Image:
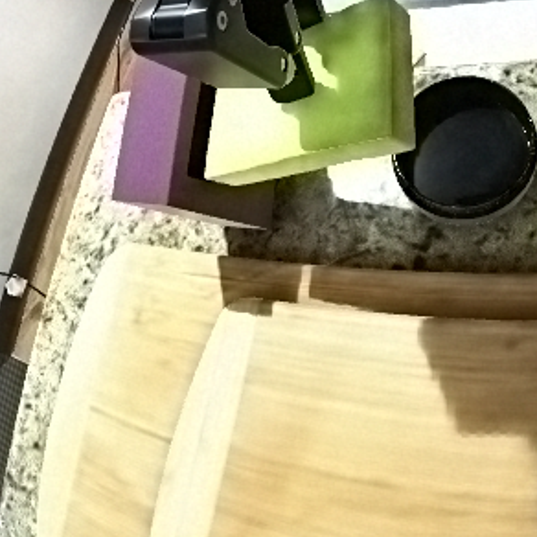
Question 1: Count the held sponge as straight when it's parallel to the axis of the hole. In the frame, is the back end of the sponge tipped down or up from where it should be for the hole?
up
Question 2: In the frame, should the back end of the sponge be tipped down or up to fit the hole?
down
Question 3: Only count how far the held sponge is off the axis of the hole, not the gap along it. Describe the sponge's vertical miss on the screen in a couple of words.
Too far down
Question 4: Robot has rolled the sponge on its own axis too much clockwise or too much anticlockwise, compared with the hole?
clockwise
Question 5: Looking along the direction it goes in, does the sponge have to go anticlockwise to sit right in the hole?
Yes
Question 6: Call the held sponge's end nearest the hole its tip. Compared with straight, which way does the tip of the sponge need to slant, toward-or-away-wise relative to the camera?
Toward the camera
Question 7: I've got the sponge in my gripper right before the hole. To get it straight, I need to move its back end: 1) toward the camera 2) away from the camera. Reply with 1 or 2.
2
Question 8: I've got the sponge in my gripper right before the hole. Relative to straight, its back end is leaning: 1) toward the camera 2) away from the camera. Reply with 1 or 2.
1
